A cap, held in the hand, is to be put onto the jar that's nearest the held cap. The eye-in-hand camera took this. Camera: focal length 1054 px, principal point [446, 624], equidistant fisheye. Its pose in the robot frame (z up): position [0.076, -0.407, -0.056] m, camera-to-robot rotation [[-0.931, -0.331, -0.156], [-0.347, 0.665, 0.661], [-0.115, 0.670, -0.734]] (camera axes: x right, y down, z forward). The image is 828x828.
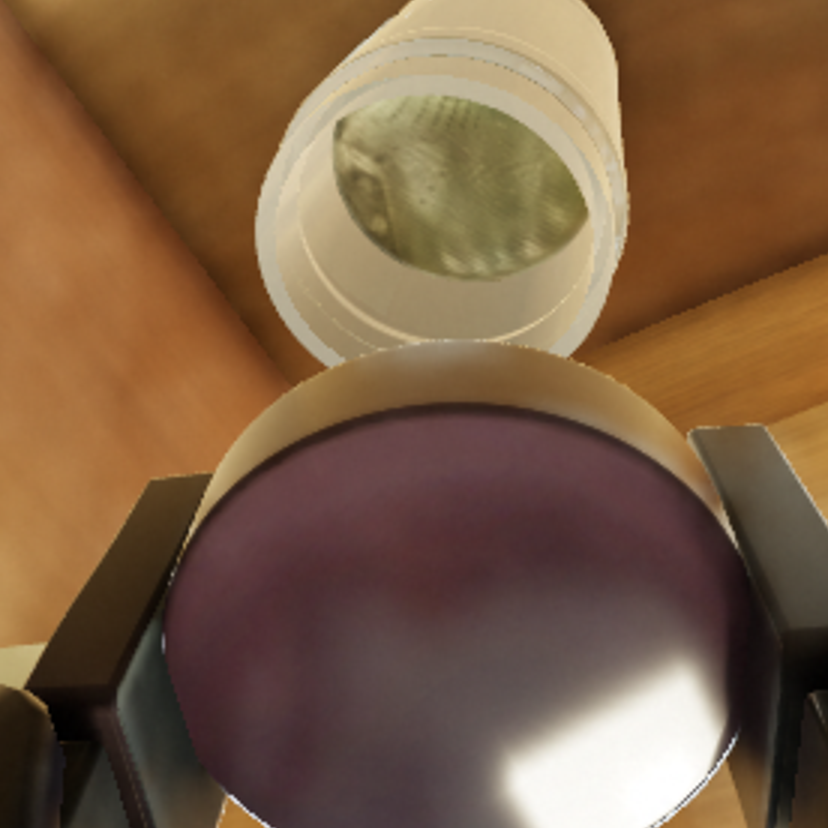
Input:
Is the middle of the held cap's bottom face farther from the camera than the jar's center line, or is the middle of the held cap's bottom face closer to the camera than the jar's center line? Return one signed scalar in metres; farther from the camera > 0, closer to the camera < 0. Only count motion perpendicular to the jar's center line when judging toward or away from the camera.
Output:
0.0115
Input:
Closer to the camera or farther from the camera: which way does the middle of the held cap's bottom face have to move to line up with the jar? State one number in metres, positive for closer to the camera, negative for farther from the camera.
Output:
0.0115
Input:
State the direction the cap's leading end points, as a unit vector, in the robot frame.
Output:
[0.05, 0.15, -0.99]
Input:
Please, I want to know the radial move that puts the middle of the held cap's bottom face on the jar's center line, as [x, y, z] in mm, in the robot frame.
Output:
[11.5, -9.8, 0.0]
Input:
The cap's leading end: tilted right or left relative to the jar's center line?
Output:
left
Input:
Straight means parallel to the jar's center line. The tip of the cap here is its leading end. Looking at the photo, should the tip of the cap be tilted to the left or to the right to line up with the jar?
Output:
To the right.
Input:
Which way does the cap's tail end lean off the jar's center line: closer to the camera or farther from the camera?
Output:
closer
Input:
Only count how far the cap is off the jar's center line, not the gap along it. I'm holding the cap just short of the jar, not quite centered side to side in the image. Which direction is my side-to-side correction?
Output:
Leftward.
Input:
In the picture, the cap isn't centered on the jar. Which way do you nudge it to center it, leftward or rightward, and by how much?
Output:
Leftward, 9.9 mm
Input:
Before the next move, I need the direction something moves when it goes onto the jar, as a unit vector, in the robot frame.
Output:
[0.00, 0.00, -1.00]
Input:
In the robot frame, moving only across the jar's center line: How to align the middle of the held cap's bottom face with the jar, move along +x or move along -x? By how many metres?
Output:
+x, 0.0115 m
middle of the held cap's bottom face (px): [461, 596]
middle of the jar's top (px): [431, 250]
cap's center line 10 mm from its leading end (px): [460, 673]
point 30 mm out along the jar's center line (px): [384, 387]
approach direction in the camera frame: [0.11, -0.67, 0.73]
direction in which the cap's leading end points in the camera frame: [0.02, -0.58, 0.81]
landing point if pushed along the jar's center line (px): [498, 362]
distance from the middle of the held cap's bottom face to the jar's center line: 0.0151 m
